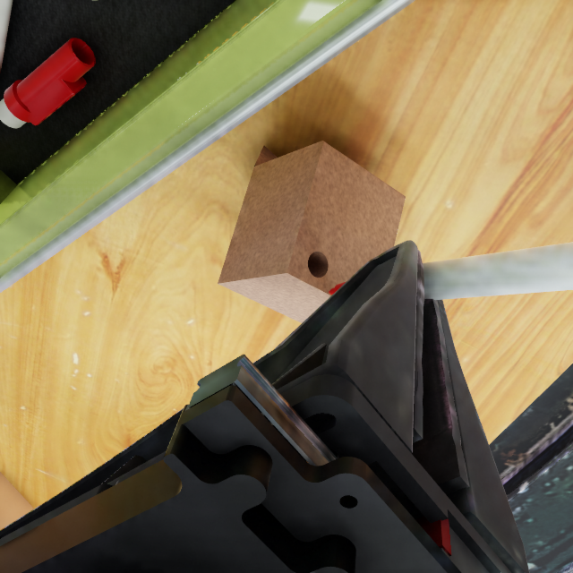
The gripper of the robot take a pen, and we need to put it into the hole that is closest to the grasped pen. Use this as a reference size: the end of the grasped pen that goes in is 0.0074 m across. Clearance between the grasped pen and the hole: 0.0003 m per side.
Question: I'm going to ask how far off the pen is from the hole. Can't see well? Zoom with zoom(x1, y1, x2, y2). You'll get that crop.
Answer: zoom(270, 230, 400, 360)
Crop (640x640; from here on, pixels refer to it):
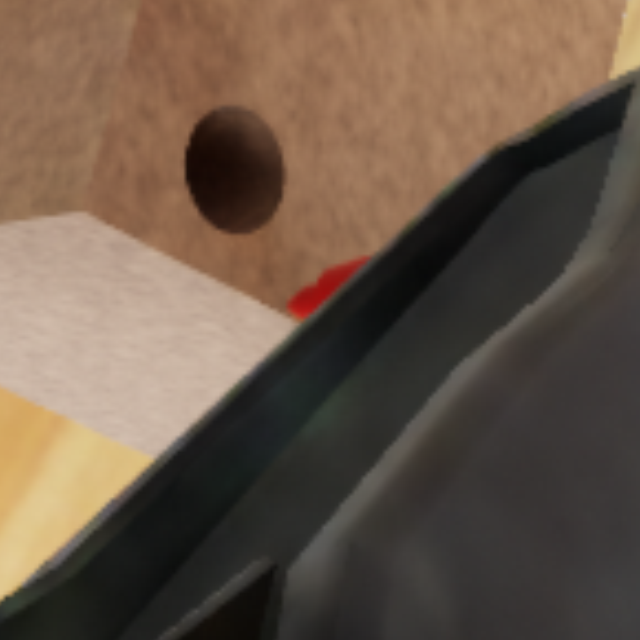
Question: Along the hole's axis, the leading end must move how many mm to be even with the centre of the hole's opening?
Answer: 2 mm
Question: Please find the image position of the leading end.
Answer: (293, 305)
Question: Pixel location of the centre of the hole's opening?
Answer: (235, 170)
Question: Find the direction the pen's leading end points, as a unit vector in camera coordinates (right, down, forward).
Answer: [-0.54, 0.07, 0.84]
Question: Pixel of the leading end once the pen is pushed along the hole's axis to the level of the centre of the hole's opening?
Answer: (273, 307)
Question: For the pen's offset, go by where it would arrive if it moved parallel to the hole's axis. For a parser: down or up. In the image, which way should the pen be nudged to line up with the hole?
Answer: up
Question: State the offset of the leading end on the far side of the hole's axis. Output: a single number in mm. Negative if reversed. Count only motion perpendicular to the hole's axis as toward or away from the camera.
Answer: 2
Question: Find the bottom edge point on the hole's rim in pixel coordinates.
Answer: (244, 234)
